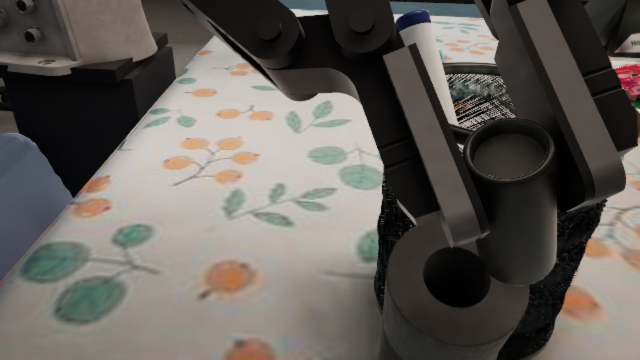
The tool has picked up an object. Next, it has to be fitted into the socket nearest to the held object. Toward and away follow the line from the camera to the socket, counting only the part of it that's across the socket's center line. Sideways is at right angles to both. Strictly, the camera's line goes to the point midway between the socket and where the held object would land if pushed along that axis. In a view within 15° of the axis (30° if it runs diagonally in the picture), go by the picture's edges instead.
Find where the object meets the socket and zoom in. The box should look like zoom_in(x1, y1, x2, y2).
zoom_in(340, 60, 640, 360)
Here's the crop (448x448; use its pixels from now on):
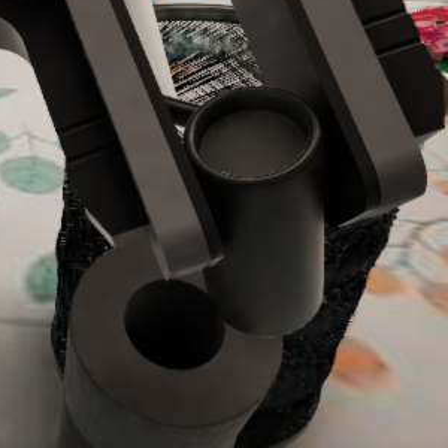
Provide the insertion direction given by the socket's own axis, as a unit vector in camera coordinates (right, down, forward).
[0.07, 0.60, 0.80]
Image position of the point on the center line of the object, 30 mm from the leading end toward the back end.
[253, 177]
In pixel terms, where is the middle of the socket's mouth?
[174, 322]
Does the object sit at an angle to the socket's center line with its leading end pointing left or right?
Right
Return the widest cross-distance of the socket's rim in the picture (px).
104 px
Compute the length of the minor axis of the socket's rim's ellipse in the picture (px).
87 px
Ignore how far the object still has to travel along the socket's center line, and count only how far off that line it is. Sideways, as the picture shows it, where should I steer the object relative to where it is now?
Further left
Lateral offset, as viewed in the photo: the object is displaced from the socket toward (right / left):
Right
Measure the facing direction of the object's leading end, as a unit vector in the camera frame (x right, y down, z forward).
[0.34, 0.59, 0.73]
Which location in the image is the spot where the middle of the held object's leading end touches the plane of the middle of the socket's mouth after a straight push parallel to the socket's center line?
[238, 334]
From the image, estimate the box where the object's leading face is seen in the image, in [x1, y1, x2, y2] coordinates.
[206, 241, 322, 337]
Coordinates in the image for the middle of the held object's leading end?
[263, 287]
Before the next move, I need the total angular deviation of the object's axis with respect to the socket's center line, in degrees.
16 degrees
